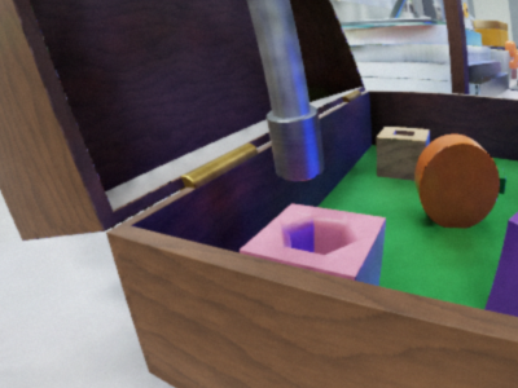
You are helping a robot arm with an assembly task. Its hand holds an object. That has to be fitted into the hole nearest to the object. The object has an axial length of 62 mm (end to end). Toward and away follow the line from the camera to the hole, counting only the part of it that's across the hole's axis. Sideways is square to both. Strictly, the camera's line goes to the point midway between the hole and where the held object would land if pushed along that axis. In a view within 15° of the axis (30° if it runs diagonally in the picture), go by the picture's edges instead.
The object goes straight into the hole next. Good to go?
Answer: No. Tilt the object's tail end 3° right and 9° away from the camera, pivoting on its leading end. Shift the object 3.6 mm right and 7.9 mm toward the camera. Then push it straight in.
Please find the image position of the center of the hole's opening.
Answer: (318, 232)
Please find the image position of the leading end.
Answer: (300, 169)
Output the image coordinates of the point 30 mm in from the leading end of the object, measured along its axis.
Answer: (277, 38)
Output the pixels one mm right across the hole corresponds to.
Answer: 4.4
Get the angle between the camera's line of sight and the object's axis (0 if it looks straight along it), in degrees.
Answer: 63°
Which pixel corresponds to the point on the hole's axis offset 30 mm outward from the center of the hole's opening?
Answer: (310, 94)
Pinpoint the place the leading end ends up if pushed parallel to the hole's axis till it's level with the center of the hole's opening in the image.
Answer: (302, 217)
